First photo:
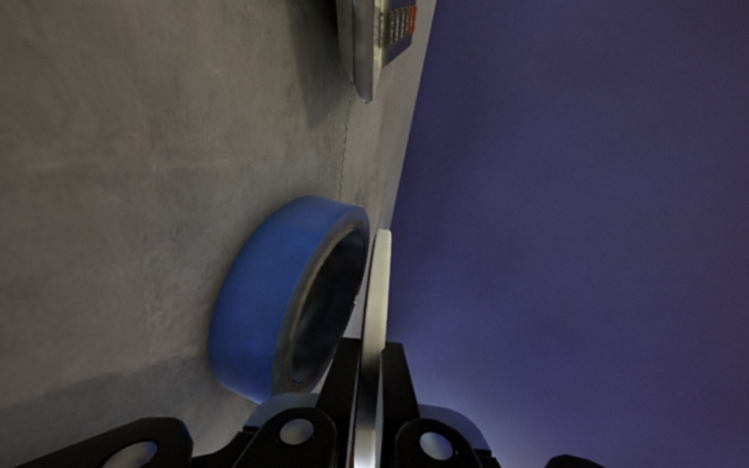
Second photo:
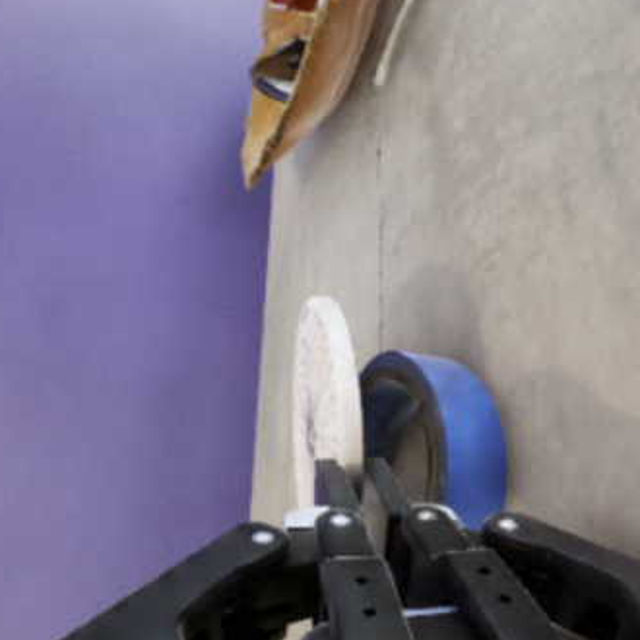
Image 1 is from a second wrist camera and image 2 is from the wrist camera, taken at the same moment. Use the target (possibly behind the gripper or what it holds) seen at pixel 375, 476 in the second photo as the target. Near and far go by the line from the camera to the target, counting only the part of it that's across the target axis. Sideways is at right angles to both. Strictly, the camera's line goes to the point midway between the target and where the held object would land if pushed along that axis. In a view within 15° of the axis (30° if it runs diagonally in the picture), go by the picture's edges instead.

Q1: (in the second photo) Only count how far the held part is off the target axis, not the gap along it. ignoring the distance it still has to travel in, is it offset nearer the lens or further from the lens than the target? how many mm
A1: further from the lens, 4 mm
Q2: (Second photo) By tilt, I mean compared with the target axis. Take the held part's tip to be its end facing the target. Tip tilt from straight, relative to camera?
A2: 12° toward the camera.
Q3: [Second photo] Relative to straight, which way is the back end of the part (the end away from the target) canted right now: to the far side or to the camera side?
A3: Far side
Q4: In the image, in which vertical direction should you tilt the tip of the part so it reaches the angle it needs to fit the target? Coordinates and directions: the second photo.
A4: Down
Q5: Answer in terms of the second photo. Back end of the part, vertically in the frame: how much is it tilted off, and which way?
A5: 8°, down
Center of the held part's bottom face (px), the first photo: [368, 329]
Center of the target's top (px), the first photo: [337, 301]
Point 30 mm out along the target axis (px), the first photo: [395, 321]
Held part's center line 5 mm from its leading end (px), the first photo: [378, 330]
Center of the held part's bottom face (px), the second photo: [331, 436]
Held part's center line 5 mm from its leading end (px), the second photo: [318, 437]
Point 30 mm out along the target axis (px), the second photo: [301, 470]
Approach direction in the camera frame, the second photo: [0.96, 0.10, 0.25]
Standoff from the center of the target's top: 18 mm
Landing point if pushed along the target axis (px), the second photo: [373, 441]
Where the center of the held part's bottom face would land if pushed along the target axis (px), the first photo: [337, 317]
